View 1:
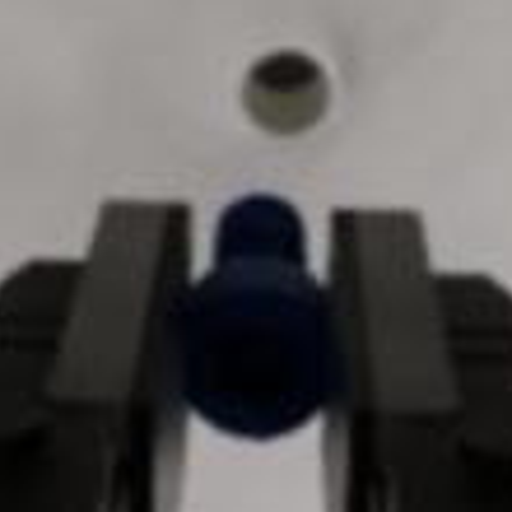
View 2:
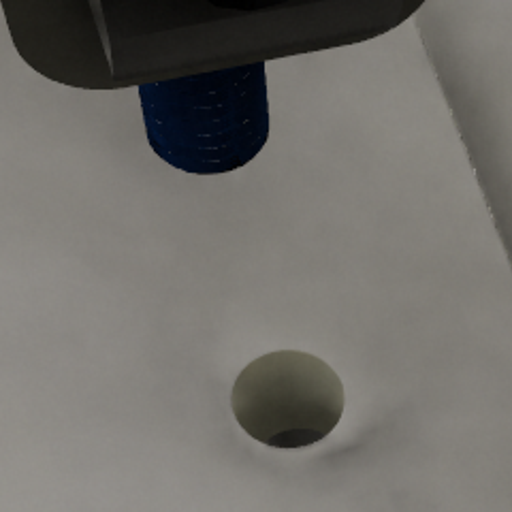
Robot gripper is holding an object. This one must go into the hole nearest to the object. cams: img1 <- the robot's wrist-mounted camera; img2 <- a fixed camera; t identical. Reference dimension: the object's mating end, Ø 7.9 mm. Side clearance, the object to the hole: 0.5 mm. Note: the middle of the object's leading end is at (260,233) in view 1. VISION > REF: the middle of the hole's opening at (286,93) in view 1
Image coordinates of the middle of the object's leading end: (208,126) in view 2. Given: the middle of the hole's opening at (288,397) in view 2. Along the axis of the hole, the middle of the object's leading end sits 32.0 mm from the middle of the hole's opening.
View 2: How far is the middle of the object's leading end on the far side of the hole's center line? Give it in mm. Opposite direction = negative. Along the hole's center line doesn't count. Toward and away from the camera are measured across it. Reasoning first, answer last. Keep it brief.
View 2: leading end at (208,126), hole at (288,397)
View 1: leading end at (260,233), hole at (286,93)
Let g be the gap along the axis, d the offset away from view 2's camera, and s the offset to the right in view 2
s ≈ -2.2 mm
In view 2 it looks 18.0 mm out along the axis: 0.5 g + 0.87 d + 0.01 s = 18.0
In view 1 it looks -2.8 mm across the axis (right is positive): -0.98 d + 0.19 s = -2.8
Solving: g = 31.8 mm, d = 2.4 mm
Answer: 2.4

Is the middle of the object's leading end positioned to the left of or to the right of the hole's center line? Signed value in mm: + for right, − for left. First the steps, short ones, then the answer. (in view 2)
Leading end at (208,126), hole at (288,397)
Gap along the axis ≈ 32.0 mm
Pushed straight in, it lands at (257,376)
Its miss has a component of 27.2 px left
Scale that way ≈ 12.34 px/mm
Offset = 27.2 / 12.34 = 2.2 mm
Answer: -2.2

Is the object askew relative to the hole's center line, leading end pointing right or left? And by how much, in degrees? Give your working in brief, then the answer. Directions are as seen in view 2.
Leading end at (208,126)
10 mm back along its center line: (193,16)
If it were straight, that would be at (187,19)
The difference has a component of 6.3 px right
At about 16.99 px/mm, that's 6.3 / 16.99 = 0.4 mm
Its tail end leans asin(0.4 / 10) = 2° that way, so its leading end points left
Answer: 2° left
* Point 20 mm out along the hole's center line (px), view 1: (288,164)
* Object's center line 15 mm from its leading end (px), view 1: (258,300)
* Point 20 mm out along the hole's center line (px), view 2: (265,258)
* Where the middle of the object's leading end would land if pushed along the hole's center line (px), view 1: (259,110)
